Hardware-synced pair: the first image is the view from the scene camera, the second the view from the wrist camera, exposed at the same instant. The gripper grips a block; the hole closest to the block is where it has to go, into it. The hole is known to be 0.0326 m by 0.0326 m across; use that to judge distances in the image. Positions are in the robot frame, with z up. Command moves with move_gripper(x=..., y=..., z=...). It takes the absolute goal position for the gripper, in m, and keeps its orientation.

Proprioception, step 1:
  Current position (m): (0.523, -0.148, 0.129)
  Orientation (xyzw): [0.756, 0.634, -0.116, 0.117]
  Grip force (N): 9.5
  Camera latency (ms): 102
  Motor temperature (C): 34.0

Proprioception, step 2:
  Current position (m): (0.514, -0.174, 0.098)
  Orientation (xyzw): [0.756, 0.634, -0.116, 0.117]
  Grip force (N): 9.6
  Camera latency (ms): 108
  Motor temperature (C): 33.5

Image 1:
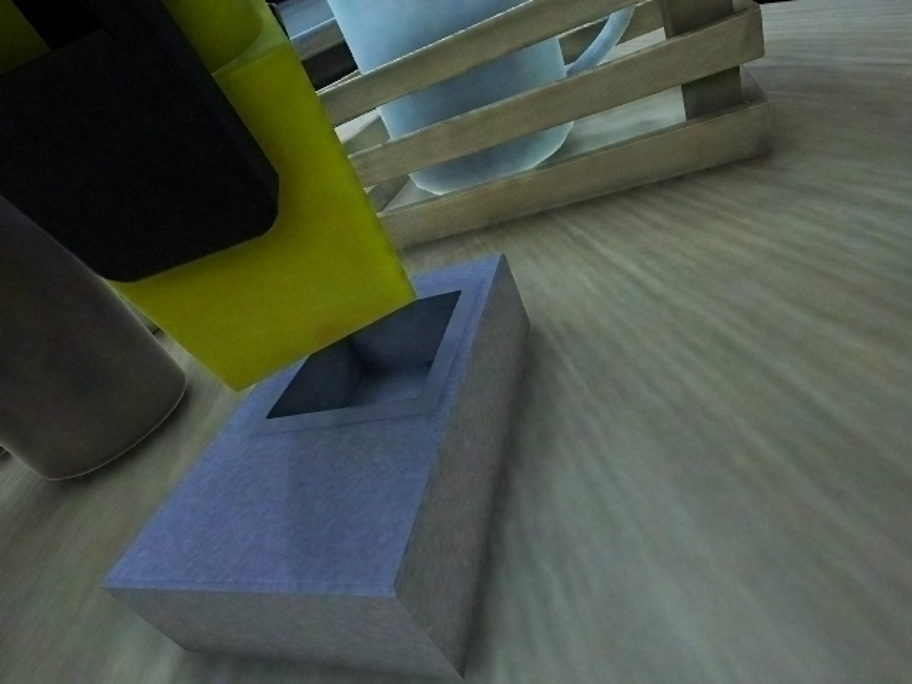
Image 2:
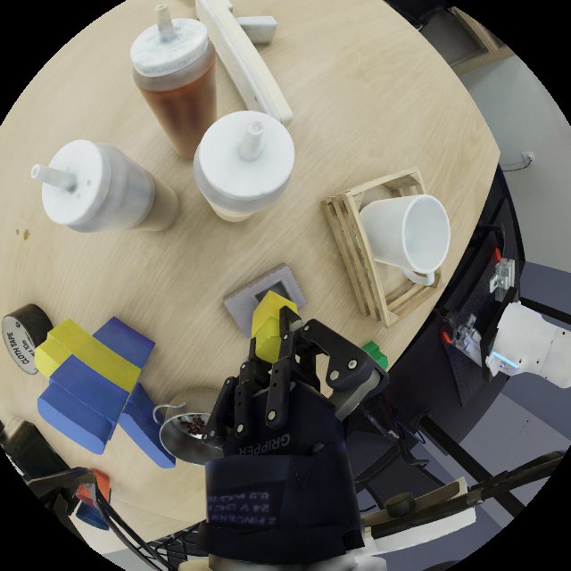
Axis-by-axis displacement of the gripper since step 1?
(-0.009, -0.026, -0.031)
